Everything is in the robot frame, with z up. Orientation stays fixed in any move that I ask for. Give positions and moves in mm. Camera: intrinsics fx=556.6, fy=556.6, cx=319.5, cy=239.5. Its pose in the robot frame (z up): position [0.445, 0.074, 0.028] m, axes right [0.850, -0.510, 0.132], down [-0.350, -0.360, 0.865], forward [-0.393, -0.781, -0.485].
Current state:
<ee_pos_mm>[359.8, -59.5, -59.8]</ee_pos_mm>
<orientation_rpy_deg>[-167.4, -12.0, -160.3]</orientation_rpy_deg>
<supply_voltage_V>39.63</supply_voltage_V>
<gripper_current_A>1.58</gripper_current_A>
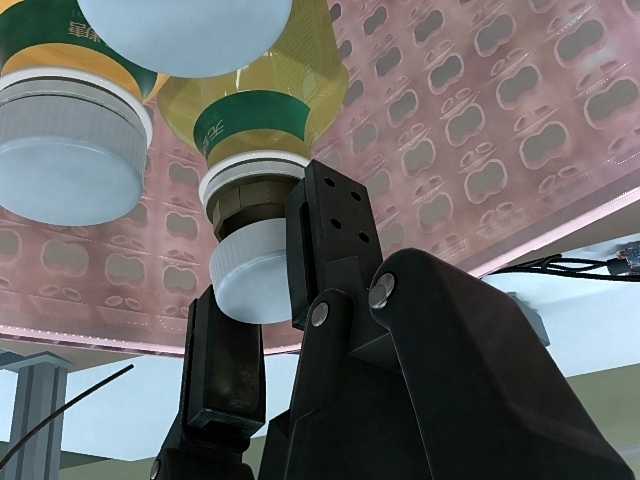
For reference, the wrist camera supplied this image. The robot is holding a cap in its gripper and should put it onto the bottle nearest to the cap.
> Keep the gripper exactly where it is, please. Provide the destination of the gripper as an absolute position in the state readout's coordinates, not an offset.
[359.8, -59.5, -59.8]
